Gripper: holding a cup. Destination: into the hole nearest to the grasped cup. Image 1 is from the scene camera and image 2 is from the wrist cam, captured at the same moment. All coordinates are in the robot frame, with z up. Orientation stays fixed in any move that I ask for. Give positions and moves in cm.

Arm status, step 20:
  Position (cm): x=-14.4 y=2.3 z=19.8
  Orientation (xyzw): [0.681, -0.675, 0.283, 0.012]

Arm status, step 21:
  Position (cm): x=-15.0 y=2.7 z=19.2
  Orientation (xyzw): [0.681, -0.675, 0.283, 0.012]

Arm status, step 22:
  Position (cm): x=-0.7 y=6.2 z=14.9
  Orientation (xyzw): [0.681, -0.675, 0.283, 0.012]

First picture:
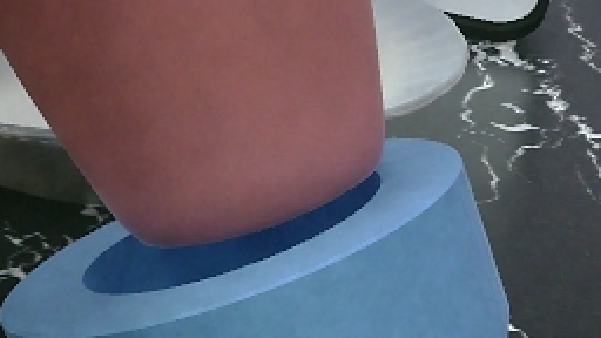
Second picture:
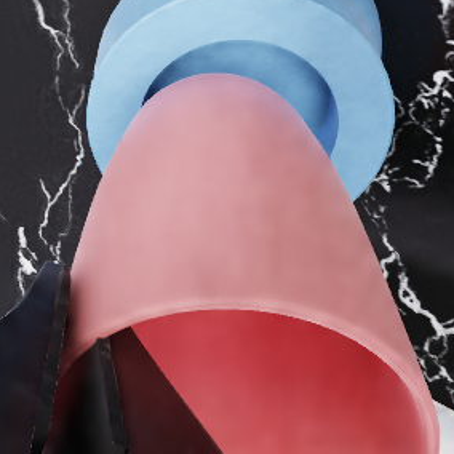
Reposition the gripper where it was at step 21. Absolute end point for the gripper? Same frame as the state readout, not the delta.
x=-15.0 y=2.7 z=19.2
